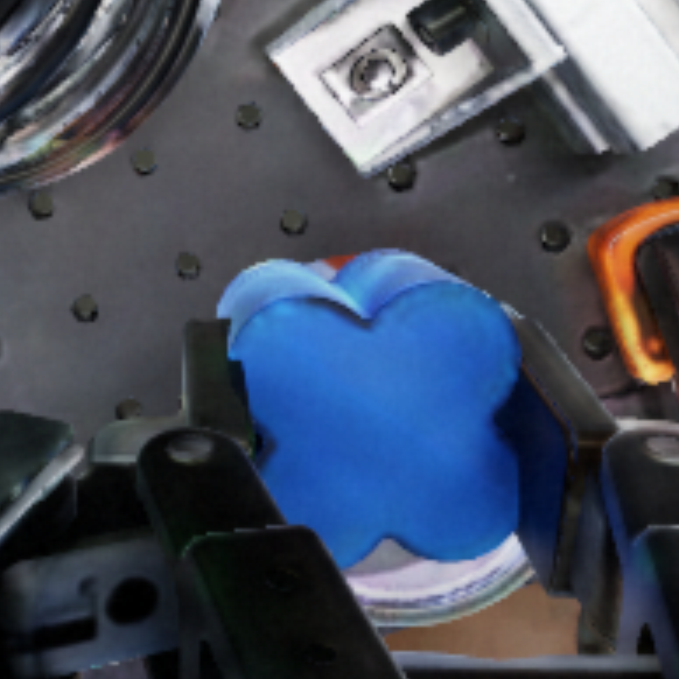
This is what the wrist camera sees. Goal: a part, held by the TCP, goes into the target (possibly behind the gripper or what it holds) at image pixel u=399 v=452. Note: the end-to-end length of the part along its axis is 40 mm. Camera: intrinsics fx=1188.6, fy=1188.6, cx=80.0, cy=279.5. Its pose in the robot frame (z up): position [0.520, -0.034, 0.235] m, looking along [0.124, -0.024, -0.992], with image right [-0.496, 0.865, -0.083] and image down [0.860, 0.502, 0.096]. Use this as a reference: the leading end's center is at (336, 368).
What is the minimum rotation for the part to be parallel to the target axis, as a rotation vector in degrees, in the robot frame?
[1, -2, 0]

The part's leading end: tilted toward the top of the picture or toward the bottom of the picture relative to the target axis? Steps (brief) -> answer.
Leading end at (336, 368)
30 mm back along its center line: (366, 413)
If it were straight, that would be at (365, 405)
The difference has a component of 7.5 px toward the bottom of the picture
At about 7.27 px/mm, that's 7.5 / 7.27 = 1.0 mm
Its tail end leans asin(1.0 / 30) = 2° that way, so its leading end points toward the top of the picture
Final answer: Up

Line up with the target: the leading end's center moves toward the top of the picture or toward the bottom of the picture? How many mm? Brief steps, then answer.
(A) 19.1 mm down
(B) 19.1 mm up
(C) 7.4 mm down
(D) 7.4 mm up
Leading end at (336, 368), target at (399, 452)
Gap along the axis ≈ 22.6 mm
Pushed straight in, it lands at (320, 346)
Its miss has a component of 104.6 px toward the top of the picture
Scale that way ≈ 5.49 px/mm
Offset = 104.6 / 5.49 = 19.1 mm
Final answer: A

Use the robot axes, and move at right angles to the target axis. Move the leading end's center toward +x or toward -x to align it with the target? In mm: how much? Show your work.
Move to the right ≈ 14.4 mm, along [-0.50, 0.87, 0.00]
Move toward the bottom of the picture ≈ 19.1 mm, along [0.87, 0.50, 0.00]
x: 14.4 × -0.5 + 19.1 × 0.87 = 9.4 mm
Final answer: +x, 9.4 mm

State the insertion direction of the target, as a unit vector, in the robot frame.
[0.00, 0.00, -1.00]

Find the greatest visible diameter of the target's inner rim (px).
326 px

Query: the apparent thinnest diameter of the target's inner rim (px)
312 px

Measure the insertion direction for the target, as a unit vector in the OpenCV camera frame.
[0.08, -0.10, 0.99]

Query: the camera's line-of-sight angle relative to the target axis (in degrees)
17°

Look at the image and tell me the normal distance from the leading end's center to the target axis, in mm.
23.9 mm
